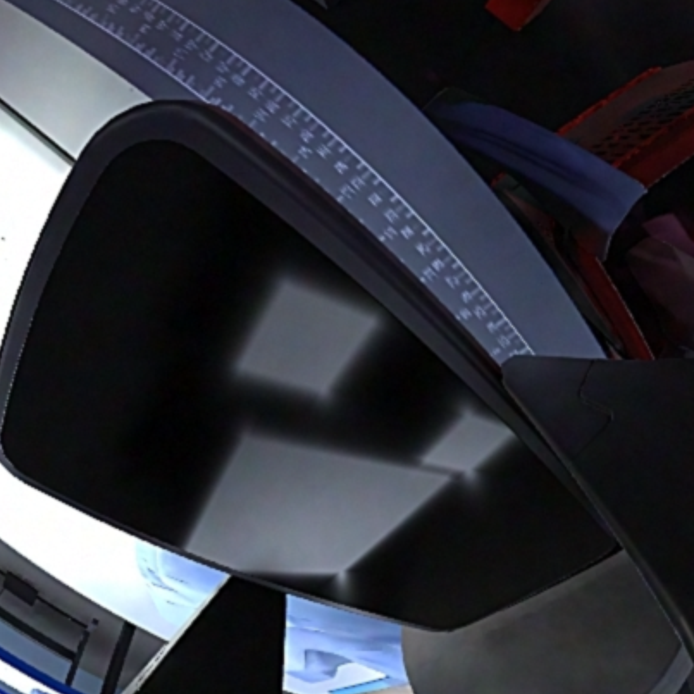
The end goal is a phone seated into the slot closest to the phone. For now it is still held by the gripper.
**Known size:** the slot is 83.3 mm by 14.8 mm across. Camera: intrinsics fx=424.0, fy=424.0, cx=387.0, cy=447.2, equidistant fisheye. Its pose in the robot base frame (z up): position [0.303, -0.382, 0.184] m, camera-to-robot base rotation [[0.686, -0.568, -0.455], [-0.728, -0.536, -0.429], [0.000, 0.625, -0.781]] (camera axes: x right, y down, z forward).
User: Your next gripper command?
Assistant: Tilt the phone's rear end 5.1 deg up in the image and 9.7 deg away from the camera, pivoting on its leading end. Twist it 2.3 deg clockwise, as seen from its rear end. Shift the phone 5.4 mm away from the camera. Then slide it straight in.
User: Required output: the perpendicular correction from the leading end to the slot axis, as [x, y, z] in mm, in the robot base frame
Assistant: [-2.8, 0.2, -4.6]
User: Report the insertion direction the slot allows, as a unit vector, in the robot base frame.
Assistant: [-0.06, -1.00, 0.00]
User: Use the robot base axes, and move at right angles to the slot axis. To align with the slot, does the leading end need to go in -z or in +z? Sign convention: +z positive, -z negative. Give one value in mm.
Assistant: -4.6
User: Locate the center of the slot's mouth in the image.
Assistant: (527, 581)
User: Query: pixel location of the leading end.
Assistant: (529, 582)
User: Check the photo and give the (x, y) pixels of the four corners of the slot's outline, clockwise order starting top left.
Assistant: (441, 605), (617, 514), (630, 545), (443, 634)
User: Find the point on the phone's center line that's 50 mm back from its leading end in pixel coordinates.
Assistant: (454, 545)
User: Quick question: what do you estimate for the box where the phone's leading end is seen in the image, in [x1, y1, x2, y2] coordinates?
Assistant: [454, 525, 614, 630]
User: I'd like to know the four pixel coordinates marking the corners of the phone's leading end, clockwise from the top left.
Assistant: (454, 605), (601, 525), (614, 551), (460, 630)
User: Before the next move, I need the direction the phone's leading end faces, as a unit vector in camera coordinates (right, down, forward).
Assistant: [0.67, 0.45, 0.60]
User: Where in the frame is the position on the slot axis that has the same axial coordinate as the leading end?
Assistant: (520, 575)
